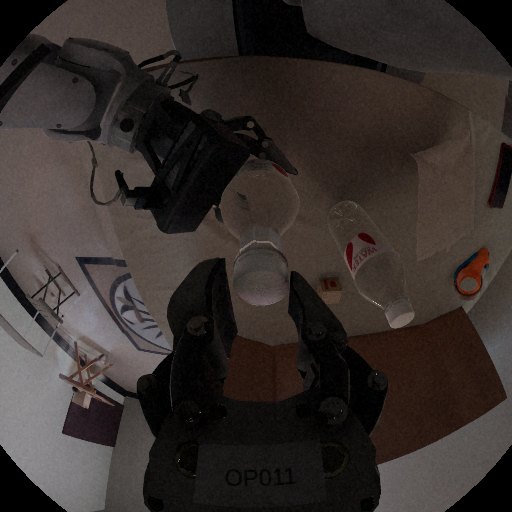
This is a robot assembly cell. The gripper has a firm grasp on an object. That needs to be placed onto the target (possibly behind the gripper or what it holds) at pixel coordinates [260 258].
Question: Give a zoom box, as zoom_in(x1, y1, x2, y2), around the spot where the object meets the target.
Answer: zoom_in(210, 210, 310, 310)
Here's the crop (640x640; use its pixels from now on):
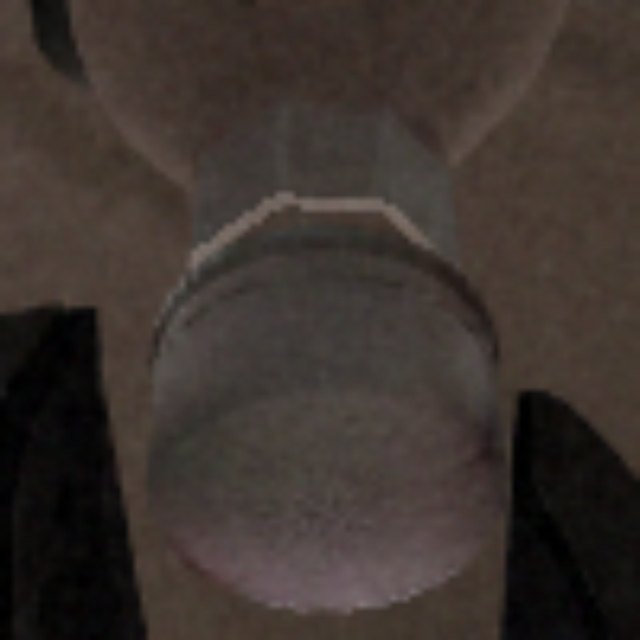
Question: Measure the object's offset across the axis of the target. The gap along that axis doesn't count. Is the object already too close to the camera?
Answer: No
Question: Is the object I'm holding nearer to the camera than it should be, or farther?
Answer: It's farther than it should be.
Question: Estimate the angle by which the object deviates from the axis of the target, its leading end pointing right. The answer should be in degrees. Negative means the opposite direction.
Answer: 0
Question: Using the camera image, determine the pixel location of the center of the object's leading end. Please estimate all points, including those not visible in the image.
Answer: [324, 360]
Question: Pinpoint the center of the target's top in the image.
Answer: [321, 307]
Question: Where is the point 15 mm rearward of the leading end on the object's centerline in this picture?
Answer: [325, 477]
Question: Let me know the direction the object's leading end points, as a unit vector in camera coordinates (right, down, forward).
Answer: [0.01, -0.66, 0.75]
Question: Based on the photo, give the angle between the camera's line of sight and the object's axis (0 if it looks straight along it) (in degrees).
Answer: 44 degrees
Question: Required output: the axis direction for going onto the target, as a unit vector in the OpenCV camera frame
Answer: [0.02, -0.63, 0.77]
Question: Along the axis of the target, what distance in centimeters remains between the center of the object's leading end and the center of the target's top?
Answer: 0.21 cm
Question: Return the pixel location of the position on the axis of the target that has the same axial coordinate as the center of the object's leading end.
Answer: [320, 321]
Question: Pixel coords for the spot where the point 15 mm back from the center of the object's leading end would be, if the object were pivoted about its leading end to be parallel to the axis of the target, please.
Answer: [324, 473]
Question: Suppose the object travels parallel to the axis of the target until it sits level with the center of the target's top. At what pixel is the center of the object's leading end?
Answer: [324, 346]
